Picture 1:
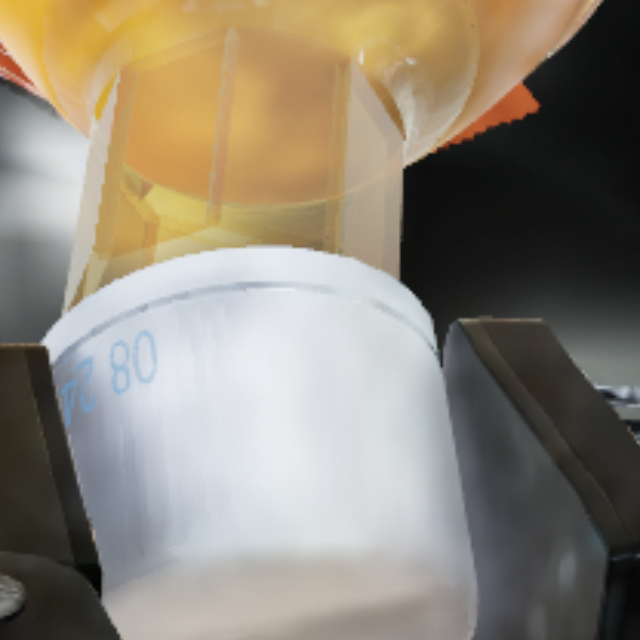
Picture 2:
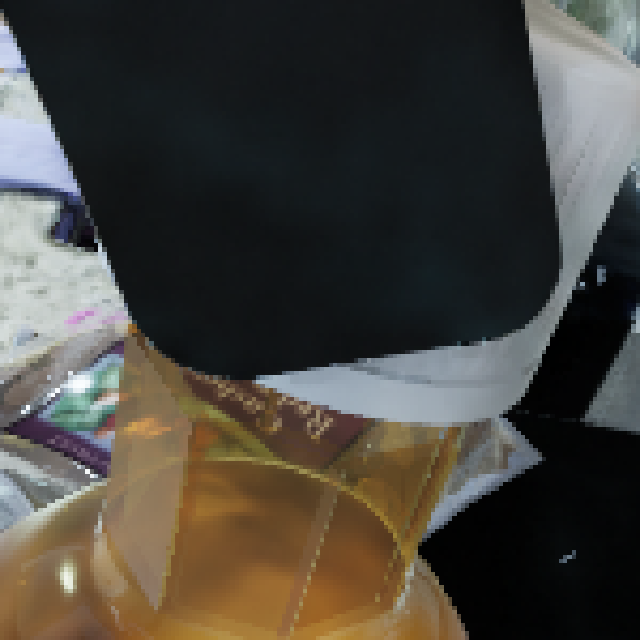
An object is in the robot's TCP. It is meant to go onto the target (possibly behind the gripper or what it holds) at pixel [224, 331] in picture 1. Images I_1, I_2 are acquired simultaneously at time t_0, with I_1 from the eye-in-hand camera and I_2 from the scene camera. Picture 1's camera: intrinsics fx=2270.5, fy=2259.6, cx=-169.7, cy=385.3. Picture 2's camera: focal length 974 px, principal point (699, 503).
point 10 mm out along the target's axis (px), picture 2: (353, 243)
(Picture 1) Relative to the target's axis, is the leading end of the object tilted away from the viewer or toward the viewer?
toward
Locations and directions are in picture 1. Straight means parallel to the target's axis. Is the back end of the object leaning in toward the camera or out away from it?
away
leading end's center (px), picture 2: (334, 302)
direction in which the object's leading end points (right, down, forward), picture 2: [-0.46, 0.77, 0.44]
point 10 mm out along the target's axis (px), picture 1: (216, 431)
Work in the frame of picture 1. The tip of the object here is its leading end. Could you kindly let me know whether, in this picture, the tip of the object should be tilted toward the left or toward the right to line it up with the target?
The tip should be tilted toward the right.
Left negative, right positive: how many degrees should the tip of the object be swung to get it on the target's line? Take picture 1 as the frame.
10°
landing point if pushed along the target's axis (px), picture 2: (322, 347)
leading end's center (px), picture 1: (229, 373)
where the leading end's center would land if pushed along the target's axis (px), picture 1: (233, 331)
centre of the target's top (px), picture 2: (322, 352)
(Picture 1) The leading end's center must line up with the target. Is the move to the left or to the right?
left
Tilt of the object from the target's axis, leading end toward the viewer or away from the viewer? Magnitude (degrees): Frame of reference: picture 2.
toward, 10 degrees
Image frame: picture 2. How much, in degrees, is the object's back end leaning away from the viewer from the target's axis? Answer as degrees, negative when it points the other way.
10
